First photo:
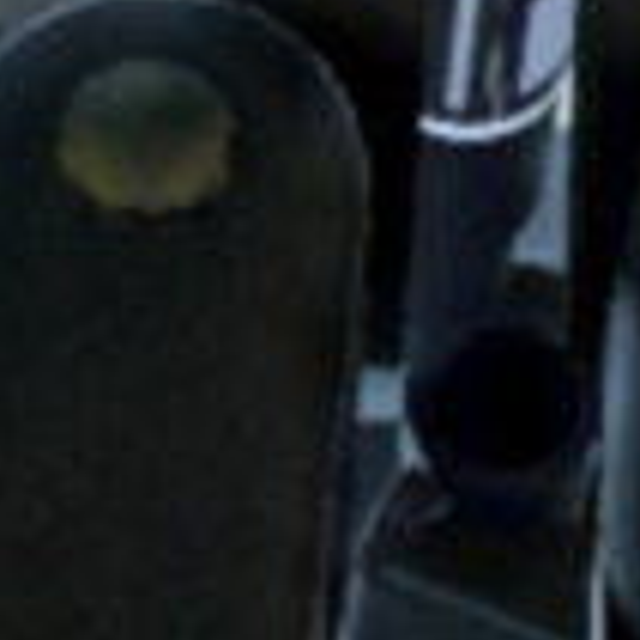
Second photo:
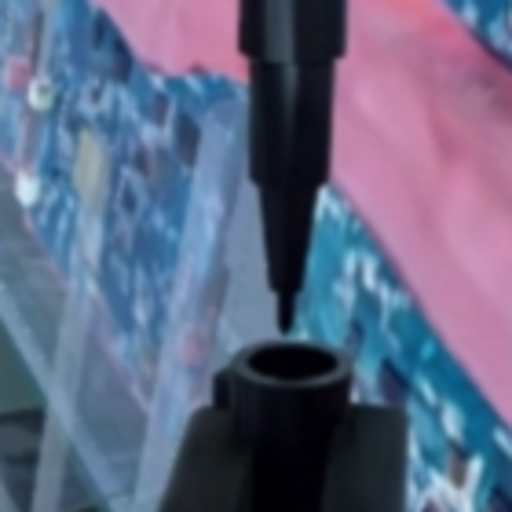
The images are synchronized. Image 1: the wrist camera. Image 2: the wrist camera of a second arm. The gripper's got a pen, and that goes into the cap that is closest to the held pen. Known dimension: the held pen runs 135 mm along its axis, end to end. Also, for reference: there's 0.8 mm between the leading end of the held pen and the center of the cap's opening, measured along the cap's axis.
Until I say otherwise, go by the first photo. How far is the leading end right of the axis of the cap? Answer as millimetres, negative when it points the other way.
-5
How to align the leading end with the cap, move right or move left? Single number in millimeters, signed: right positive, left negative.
5
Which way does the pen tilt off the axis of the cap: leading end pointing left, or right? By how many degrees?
0°
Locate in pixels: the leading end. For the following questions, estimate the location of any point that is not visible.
(423, 379)
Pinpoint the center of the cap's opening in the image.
(504, 398)
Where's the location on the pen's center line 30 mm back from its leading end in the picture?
(454, 135)
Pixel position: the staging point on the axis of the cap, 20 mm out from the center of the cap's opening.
(530, 243)
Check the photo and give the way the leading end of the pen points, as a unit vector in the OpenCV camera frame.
[-0.06, 0.58, 0.81]
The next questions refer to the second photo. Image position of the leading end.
(284, 335)
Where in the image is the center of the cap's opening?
(292, 363)
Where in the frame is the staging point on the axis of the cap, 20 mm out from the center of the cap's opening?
(298, 145)
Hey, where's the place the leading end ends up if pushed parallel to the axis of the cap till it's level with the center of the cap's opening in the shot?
(284, 343)
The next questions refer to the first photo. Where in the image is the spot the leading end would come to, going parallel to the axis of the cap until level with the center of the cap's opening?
(422, 385)
